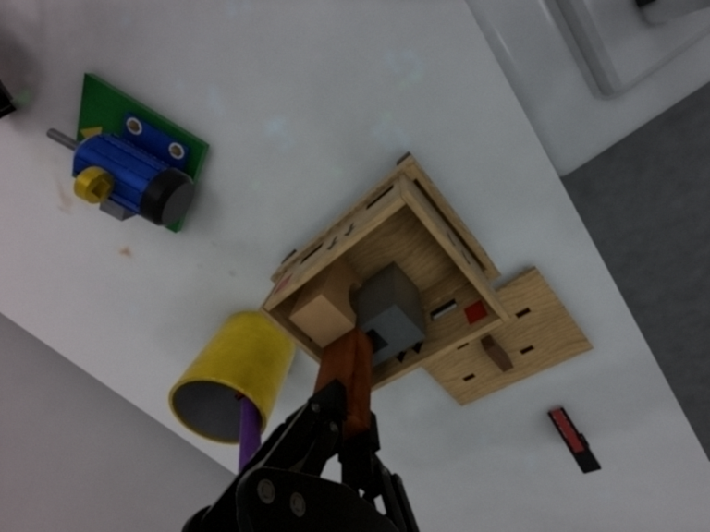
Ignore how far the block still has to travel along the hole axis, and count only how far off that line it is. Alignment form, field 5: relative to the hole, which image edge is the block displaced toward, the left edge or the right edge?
Left edge

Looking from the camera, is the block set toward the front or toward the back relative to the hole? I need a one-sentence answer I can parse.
It is set toward the front.

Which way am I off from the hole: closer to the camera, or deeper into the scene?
Closer to the camera.
